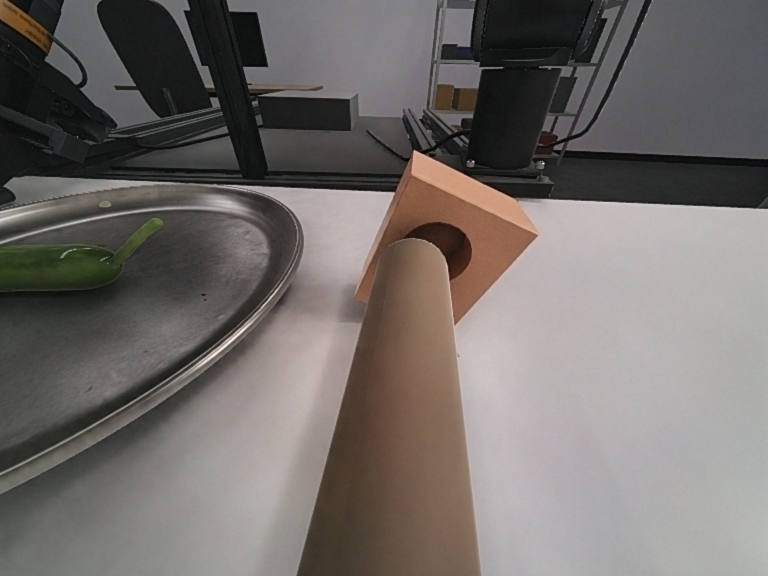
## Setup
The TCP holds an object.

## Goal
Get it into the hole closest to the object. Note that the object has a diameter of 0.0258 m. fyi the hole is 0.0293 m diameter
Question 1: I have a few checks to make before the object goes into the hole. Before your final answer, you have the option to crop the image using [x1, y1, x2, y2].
[200, 106, 670, 576]
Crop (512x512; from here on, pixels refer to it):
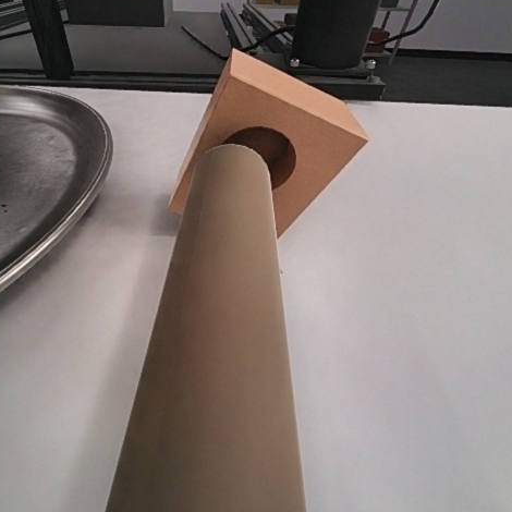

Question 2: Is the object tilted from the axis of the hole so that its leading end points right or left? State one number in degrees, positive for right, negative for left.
1

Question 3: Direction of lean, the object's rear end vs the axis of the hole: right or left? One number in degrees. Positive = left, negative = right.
1

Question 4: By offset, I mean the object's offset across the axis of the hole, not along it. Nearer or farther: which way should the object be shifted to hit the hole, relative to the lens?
Farther

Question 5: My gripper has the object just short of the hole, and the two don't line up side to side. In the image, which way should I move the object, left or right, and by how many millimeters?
Right, 8.6 mm

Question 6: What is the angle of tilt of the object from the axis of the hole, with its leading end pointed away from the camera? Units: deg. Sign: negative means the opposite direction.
1
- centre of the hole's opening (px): [255, 163]
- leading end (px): [231, 174]
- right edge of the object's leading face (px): [267, 173]
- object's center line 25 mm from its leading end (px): [227, 224]
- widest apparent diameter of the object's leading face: 72 px
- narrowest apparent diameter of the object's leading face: 60 px
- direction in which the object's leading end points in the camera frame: [0.13, -0.63, 0.77]
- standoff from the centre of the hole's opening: 9.0 mm
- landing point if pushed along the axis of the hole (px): [231, 160]
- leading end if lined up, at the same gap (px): [256, 177]
